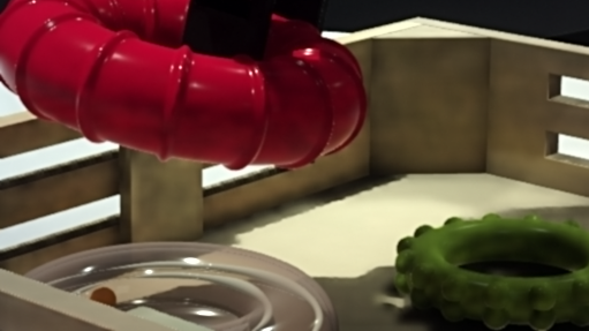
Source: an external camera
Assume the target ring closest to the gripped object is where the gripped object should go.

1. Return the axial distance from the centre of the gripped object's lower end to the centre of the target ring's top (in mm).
34.6 mm
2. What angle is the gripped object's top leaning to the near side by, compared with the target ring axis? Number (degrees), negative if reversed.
1
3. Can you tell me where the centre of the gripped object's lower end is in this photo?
[171, 120]
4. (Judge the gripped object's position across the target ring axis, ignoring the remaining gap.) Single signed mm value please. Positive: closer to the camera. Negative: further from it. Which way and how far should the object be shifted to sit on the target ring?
26.0
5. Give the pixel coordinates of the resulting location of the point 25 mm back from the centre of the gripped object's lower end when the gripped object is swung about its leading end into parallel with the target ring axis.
[170, 22]
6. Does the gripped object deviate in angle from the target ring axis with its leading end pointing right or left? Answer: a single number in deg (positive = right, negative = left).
-12
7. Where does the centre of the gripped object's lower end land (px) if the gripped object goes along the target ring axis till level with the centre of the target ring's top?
[172, 250]
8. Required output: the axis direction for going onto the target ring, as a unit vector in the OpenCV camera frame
[-0.02, 0.97, 0.26]
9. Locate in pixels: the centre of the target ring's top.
[163, 286]
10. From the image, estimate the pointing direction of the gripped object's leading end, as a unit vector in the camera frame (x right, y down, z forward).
[-0.22, 0.94, 0.25]
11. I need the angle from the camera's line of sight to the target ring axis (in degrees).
70 degrees
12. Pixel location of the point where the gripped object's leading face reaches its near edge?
[171, 168]
